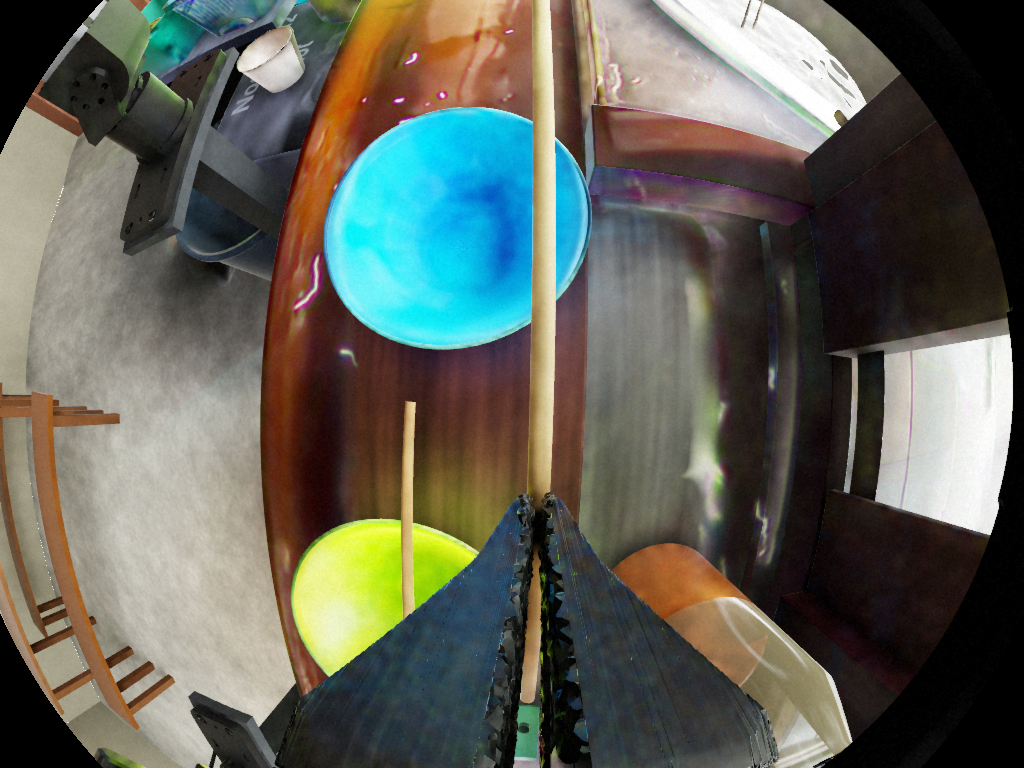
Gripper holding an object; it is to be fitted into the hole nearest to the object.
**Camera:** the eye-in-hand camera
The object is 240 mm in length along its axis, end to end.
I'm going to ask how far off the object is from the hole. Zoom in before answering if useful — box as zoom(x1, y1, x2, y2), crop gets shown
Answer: zoom(470, 660, 570, 760)
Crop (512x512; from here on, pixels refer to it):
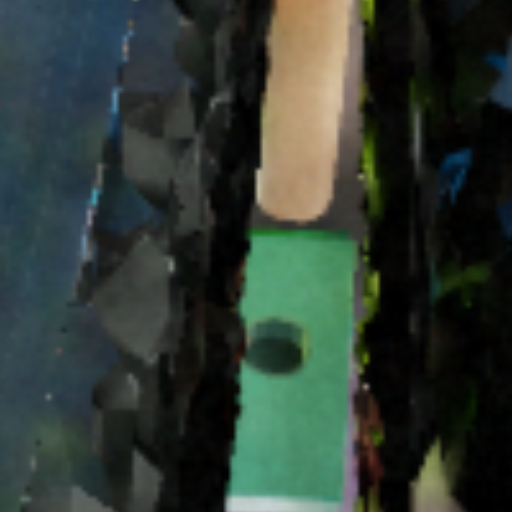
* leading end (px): [294, 190]
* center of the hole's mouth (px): [275, 346]
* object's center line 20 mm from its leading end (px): [301, 87]
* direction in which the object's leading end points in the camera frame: [0.00, 0.95, 0.30]
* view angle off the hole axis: 13°
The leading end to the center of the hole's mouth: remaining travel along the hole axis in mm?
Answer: Hard to tell when looking along the axis: roughly 70 to 98 mm. A side view would settle it.
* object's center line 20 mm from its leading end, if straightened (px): [305, 119]
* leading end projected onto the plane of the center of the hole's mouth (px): [265, 367]
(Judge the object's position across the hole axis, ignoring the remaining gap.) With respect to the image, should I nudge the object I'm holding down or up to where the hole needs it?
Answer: up
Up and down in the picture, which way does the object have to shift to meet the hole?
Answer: Up
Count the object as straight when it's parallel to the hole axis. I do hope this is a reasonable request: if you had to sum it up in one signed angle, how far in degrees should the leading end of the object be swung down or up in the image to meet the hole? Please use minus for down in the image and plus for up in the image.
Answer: +9°
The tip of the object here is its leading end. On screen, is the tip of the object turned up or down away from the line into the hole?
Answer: down
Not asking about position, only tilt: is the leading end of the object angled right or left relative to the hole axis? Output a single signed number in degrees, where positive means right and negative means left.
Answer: 1
